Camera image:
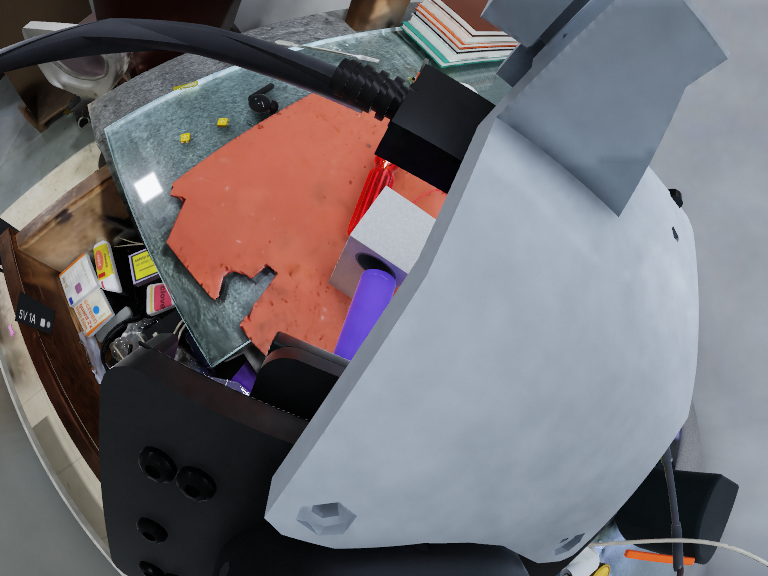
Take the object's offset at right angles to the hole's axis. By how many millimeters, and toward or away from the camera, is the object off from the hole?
3.7 mm away from the camera.
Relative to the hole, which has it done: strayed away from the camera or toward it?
away
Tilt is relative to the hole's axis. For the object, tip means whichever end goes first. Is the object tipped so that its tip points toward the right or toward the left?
Its tip points toward the left.
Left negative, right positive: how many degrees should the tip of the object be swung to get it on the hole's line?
11°
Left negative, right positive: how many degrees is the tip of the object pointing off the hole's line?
-11°
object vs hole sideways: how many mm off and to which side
4.6 mm, right
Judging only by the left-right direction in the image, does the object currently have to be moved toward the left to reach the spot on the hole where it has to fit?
Yes
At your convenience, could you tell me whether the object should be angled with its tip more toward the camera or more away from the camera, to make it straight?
Toward
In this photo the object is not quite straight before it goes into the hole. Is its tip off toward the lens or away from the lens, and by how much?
Away from the lens, 14°
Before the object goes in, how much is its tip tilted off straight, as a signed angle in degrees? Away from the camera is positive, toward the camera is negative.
+14°
